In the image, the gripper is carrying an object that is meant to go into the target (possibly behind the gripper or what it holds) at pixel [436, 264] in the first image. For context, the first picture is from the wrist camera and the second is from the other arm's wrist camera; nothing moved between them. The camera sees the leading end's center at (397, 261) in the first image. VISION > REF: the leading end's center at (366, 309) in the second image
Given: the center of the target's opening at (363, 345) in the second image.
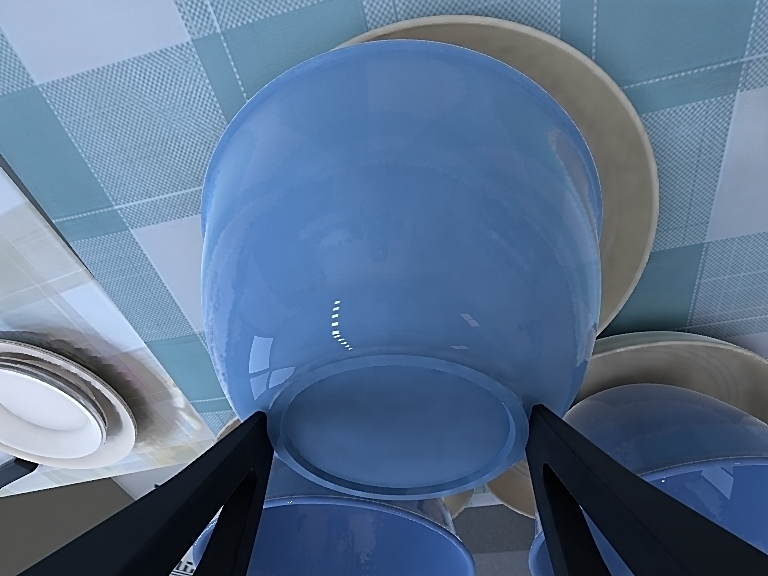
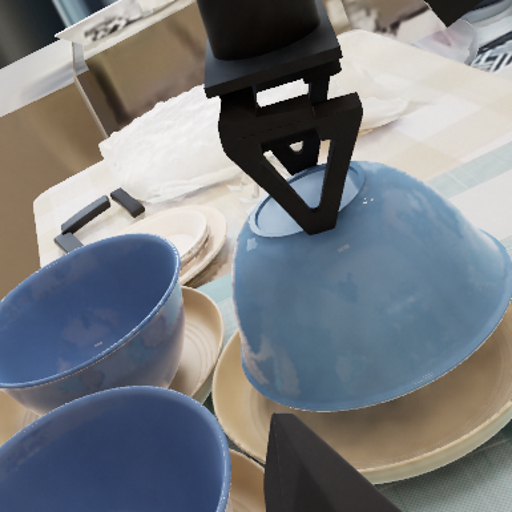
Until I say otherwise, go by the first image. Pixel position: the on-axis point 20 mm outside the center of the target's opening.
(439, 287)
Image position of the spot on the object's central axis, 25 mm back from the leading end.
(397, 297)
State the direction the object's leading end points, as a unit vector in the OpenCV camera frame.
[0.03, -0.62, 0.78]
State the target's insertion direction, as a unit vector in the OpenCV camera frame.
[0.03, -0.55, 0.83]
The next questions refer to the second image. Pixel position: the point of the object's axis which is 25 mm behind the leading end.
(349, 278)
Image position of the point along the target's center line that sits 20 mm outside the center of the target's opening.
(352, 320)
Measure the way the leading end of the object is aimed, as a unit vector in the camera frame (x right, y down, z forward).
[0.53, 0.77, 0.36]
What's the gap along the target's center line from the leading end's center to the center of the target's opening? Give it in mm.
12 mm
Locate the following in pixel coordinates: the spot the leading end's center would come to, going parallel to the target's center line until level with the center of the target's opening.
(372, 323)
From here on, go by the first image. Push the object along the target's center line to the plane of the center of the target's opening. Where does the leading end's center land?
(397, 249)
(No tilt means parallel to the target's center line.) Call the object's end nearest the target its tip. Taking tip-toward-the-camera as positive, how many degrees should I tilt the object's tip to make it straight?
-5 degrees
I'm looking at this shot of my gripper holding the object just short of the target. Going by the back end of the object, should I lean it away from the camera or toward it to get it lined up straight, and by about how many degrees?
Toward the camera, 5°
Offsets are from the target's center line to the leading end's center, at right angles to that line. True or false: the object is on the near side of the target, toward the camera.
True
